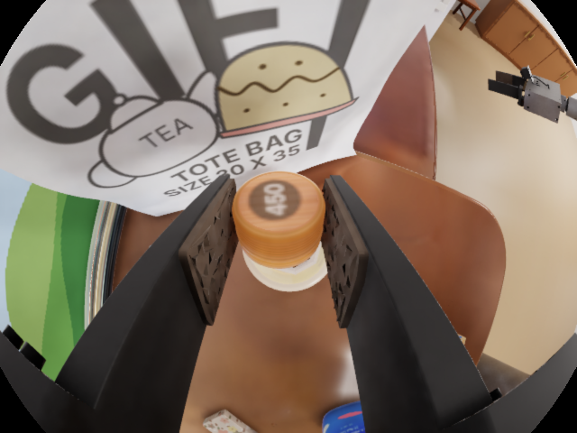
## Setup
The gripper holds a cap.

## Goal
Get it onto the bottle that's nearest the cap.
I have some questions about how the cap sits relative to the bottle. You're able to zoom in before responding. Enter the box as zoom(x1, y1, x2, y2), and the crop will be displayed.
zoom(190, 150, 360, 320)
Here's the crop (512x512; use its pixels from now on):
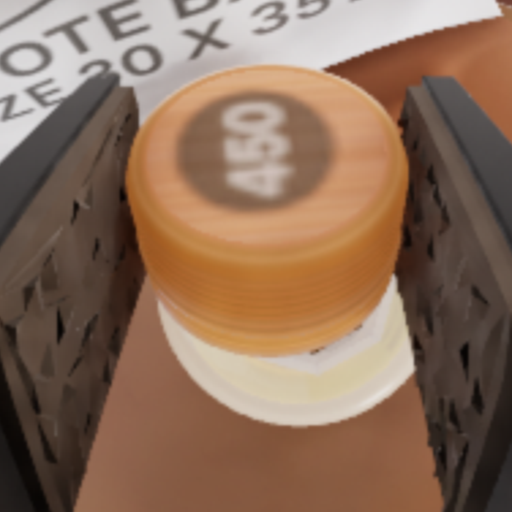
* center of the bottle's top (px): [307, 283]
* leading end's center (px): [270, 247]
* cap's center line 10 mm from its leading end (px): [268, 198]
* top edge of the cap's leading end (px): [273, 156]
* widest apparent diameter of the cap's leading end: 246 px
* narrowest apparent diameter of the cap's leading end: 202 px
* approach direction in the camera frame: [-0.01, 0.12, 0.99]

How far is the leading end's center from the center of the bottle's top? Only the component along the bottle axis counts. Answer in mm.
Can't tell exactly when looking along the axis: probably 8 to 19 mm. A look from the side would help.
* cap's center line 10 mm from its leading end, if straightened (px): [268, 242]
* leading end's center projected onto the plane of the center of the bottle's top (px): [272, 250]

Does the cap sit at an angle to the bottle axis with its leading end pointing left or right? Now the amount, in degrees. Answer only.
0°

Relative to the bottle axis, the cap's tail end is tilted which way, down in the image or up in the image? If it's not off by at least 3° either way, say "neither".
up

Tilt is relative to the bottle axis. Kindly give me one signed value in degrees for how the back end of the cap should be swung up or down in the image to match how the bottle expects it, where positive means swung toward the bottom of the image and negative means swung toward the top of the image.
+32°

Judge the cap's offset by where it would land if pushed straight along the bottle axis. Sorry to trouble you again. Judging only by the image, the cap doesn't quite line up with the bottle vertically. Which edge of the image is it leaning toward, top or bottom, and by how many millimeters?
Top, 4.7 mm

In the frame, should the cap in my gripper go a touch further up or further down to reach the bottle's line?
down

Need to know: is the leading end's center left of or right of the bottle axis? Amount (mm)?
5.0 mm left

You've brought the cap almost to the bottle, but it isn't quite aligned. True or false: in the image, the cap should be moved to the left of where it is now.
False
